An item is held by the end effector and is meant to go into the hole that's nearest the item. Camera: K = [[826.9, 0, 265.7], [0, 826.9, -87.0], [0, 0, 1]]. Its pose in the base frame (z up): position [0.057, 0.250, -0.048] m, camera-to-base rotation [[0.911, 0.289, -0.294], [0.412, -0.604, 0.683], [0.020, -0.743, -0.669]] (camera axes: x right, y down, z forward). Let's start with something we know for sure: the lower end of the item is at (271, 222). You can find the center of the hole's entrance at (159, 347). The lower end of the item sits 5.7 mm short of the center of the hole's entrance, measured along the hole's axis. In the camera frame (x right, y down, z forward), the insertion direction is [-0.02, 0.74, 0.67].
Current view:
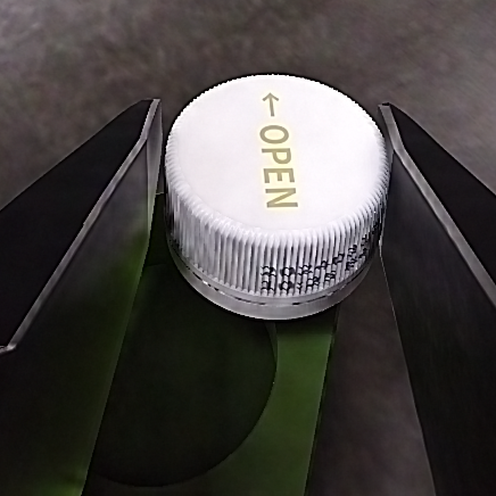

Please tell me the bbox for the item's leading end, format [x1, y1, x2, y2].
[165, 143, 376, 321]
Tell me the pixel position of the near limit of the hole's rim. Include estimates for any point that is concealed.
(158, 486)
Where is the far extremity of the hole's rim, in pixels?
(160, 235)
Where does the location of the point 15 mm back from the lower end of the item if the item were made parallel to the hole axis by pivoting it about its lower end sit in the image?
(274, 165)
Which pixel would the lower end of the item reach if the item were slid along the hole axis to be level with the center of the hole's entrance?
(270, 242)
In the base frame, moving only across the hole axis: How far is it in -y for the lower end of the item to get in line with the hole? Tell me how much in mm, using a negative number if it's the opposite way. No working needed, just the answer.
+19.5
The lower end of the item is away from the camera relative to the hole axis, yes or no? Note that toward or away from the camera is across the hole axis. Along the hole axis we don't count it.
yes
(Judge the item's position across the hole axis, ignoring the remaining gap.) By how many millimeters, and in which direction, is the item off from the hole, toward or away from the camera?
13.4 mm away from the camera
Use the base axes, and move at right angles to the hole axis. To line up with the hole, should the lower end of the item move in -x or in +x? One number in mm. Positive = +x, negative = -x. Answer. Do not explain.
-7.4
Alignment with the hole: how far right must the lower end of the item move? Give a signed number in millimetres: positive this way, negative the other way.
-16.0
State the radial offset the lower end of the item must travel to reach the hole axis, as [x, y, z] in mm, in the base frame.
[-7.4, -19.5, 0.0]
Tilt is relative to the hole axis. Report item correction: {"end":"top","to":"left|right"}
{"end":"top","to":"left"}
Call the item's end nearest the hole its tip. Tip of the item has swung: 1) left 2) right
1
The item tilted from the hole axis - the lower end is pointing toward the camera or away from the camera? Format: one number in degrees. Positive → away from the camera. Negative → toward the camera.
-11
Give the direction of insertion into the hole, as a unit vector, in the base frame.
[0.00, 0.00, -1.00]
